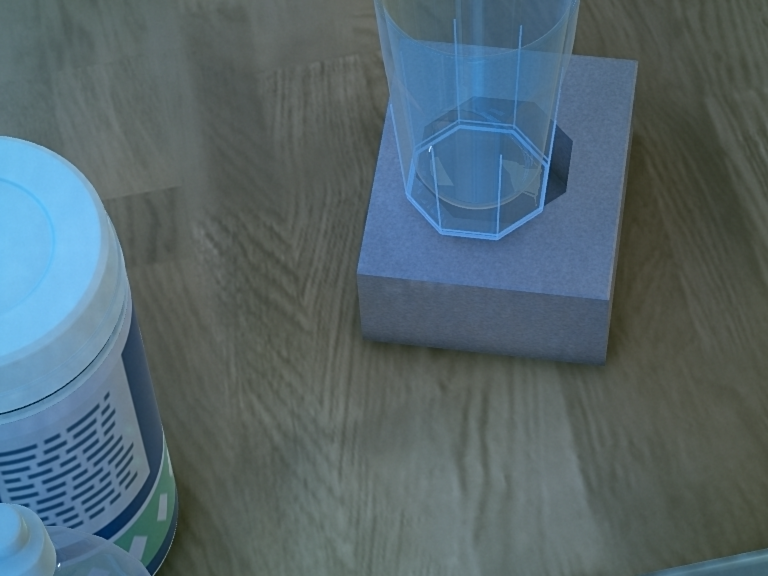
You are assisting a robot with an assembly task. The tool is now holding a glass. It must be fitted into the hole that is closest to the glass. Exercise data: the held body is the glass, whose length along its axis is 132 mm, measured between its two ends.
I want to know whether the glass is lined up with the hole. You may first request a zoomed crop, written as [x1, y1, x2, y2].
[260, 0, 680, 420]
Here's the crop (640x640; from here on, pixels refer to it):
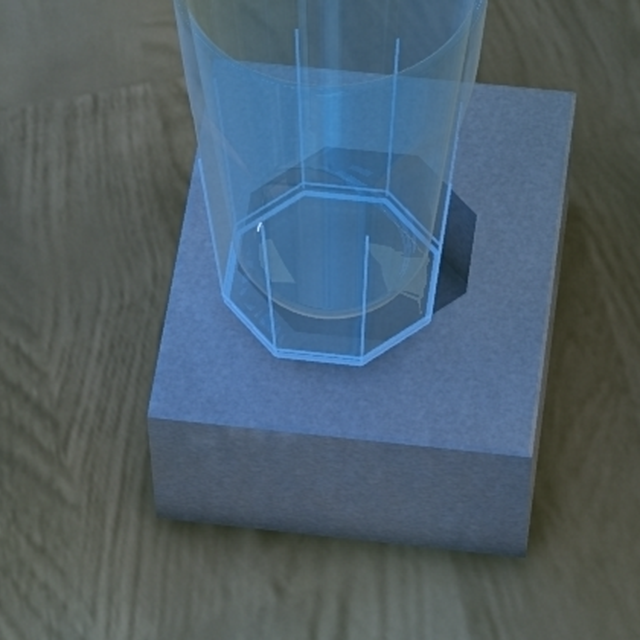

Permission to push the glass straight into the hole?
Not yet. Move the glass 7 mm right and 15 mm away from the camera. Then slide it straight in.
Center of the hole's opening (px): (357, 242)
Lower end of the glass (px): (332, 279)
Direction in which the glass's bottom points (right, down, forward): [0.03, 0.55, 0.83]
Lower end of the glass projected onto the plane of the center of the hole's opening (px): (332, 285)
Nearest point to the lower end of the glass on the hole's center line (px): (357, 236)
